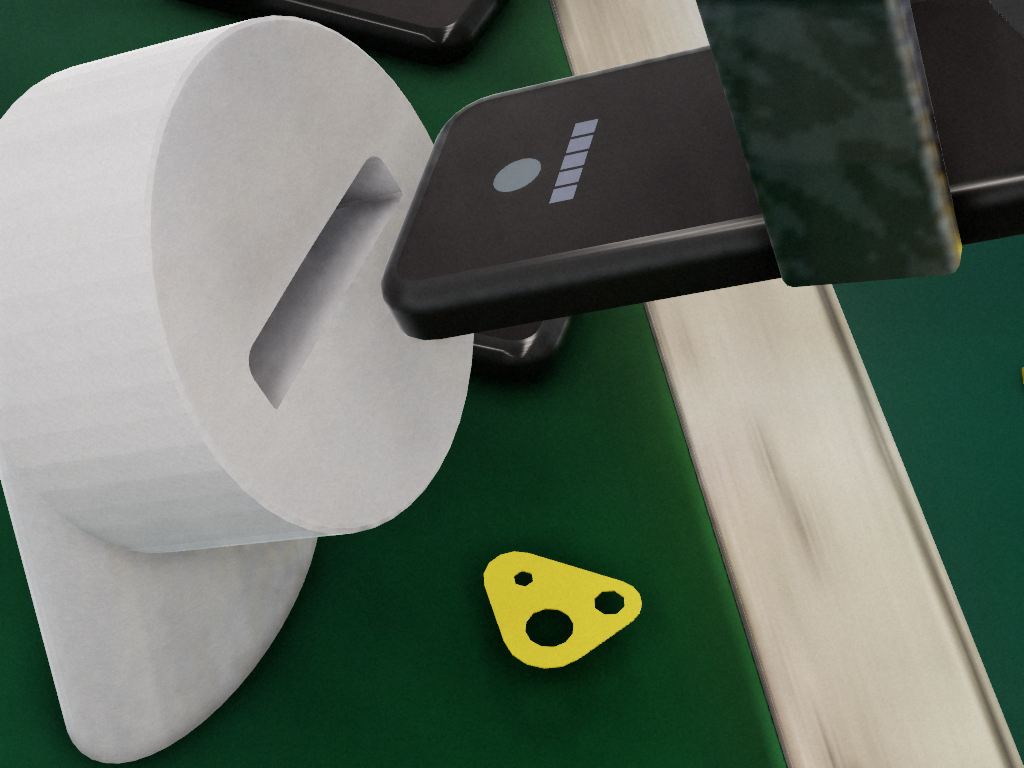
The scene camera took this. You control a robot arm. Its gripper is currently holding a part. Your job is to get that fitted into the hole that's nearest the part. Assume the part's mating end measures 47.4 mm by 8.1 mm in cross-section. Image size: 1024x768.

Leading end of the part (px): (415, 220)
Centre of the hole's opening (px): (326, 273)
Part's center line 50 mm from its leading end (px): (743, 152)
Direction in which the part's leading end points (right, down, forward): [-0.89, 0.15, 0.43]
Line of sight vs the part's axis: 63°
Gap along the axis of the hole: 18.0 mm
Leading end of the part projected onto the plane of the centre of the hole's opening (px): (316, 239)
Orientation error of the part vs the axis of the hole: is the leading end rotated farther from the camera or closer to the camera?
Closer
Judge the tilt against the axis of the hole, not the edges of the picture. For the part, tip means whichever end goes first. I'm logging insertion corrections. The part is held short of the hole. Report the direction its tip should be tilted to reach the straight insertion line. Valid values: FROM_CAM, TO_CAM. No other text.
FROM_CAM
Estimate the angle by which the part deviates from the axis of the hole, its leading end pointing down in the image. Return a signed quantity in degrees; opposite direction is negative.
1
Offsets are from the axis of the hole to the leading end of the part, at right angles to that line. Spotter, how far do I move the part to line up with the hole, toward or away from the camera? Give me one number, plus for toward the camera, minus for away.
-0.9 mm
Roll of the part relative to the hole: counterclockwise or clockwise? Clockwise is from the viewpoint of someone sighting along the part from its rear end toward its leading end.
Counterclockwise
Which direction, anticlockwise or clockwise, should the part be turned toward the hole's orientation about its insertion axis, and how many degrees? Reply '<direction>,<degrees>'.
clockwise,2
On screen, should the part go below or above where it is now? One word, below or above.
below
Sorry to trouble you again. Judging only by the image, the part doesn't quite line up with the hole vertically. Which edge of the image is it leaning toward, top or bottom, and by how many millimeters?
Top, 5.1 mm
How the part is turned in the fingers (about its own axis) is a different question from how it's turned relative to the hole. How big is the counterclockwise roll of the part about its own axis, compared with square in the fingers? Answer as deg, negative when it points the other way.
1
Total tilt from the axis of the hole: 8°
